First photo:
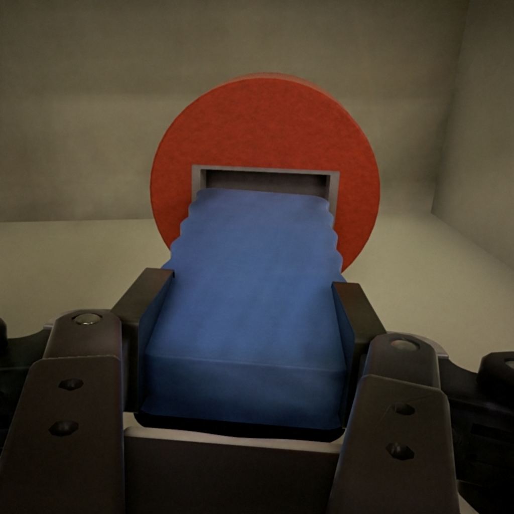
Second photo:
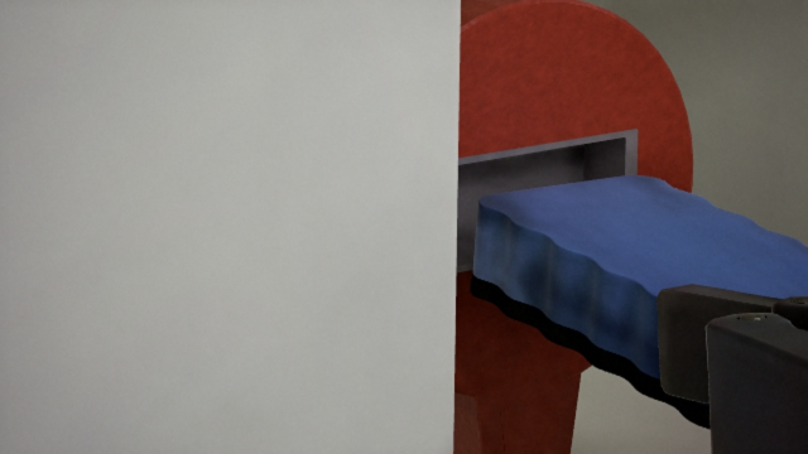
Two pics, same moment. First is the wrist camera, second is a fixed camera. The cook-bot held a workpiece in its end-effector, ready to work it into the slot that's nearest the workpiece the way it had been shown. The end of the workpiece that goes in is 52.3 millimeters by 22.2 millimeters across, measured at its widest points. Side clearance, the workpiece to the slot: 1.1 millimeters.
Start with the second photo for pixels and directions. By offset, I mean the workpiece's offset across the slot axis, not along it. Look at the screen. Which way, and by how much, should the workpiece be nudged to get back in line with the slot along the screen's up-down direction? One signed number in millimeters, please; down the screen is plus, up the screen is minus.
-4 mm
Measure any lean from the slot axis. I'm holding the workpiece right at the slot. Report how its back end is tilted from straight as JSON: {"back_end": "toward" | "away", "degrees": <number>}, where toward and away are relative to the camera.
{"back_end": "away", "degrees": 2}
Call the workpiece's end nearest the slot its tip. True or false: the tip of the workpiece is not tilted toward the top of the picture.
False
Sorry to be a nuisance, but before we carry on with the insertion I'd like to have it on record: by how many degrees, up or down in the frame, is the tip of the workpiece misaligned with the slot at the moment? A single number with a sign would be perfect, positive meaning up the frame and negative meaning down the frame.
+3°
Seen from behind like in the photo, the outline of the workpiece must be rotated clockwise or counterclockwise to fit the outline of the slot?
counterclockwise
